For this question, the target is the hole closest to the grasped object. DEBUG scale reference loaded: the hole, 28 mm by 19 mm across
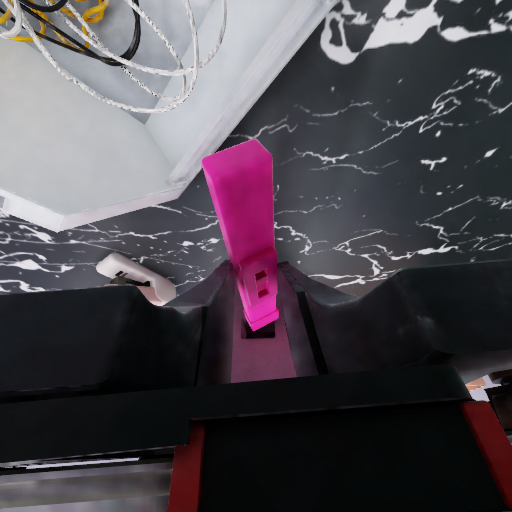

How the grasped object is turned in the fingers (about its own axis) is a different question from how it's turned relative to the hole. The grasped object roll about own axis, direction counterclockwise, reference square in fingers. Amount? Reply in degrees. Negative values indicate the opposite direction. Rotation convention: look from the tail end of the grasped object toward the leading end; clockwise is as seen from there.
+24

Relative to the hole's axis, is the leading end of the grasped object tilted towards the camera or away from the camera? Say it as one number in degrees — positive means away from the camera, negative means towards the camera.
+6

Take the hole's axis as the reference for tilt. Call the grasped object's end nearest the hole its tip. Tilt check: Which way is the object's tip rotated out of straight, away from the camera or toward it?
The tip is rotated 6° away from the camera.

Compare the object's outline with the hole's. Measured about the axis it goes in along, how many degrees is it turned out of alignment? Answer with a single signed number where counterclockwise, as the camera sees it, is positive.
+28 degrees

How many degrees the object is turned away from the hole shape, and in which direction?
28° counterclockwise

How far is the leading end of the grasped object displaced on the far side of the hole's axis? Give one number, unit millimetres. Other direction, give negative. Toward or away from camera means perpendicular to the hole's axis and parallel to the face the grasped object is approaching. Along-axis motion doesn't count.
+4.3

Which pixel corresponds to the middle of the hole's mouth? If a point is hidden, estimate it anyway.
(257, 327)

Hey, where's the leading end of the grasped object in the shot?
(262, 317)

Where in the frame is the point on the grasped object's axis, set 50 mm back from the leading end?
(258, 290)

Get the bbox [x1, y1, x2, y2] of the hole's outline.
[240, 316, 275, 339]

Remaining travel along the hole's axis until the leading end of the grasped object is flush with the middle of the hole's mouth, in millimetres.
7.7 mm

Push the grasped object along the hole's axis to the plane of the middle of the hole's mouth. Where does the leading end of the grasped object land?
(262, 321)

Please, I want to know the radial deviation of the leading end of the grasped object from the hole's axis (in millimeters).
6.6 mm
